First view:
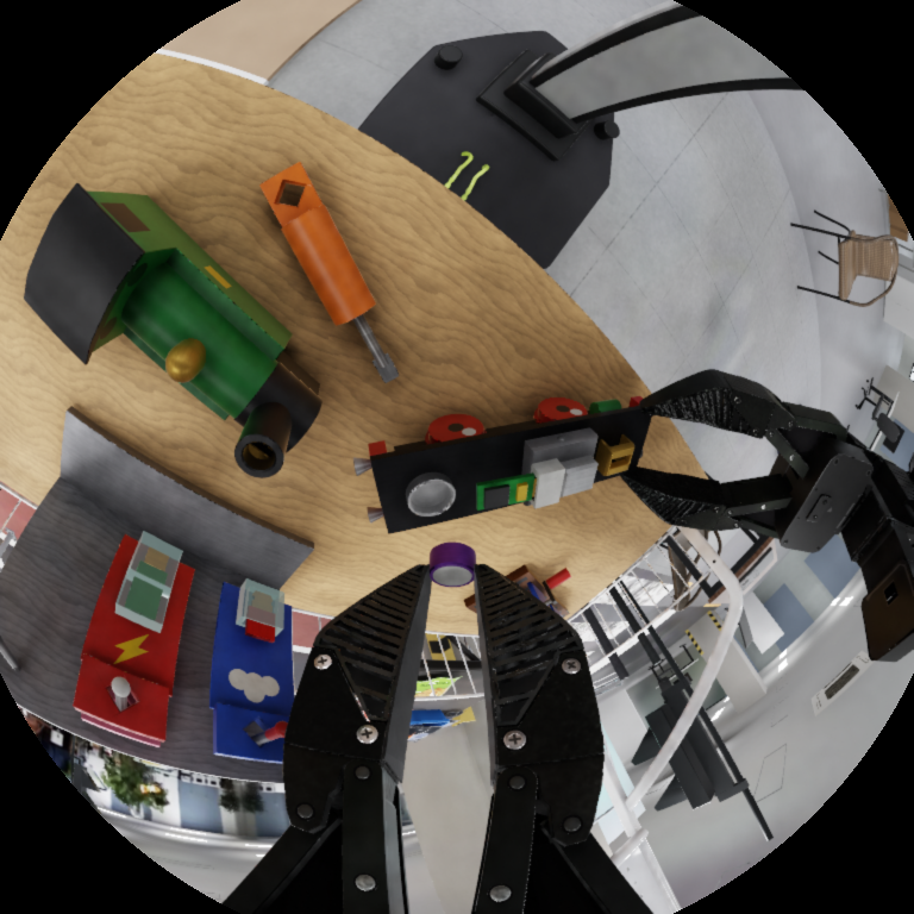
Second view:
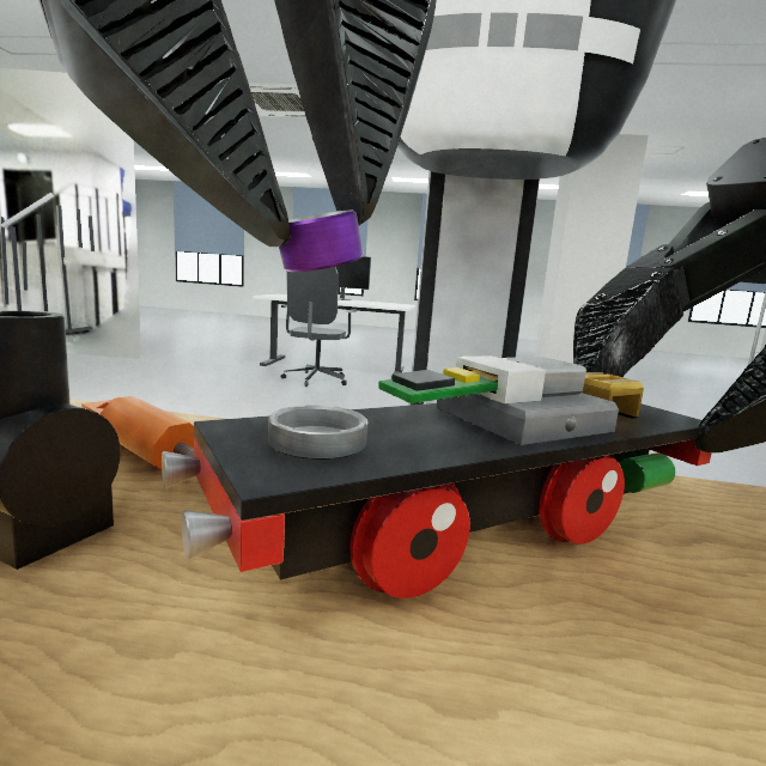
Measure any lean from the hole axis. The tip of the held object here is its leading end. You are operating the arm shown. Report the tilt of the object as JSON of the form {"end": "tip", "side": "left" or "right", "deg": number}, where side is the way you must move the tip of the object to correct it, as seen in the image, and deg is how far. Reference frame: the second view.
{"end": "tip", "side": "left", "deg": 14}
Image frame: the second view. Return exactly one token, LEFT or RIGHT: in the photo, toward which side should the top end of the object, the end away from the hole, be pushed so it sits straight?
RIGHT
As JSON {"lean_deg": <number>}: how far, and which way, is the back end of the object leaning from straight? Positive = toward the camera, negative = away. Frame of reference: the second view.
{"lean_deg": 9}
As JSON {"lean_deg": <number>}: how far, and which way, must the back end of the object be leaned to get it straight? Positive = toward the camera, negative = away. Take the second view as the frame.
{"lean_deg": -9}
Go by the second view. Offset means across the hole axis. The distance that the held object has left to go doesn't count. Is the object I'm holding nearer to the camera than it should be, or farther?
It's farther than it should be.
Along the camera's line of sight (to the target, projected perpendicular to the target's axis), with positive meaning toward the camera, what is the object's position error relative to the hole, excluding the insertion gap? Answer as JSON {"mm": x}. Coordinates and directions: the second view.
{"mm": -1.9}
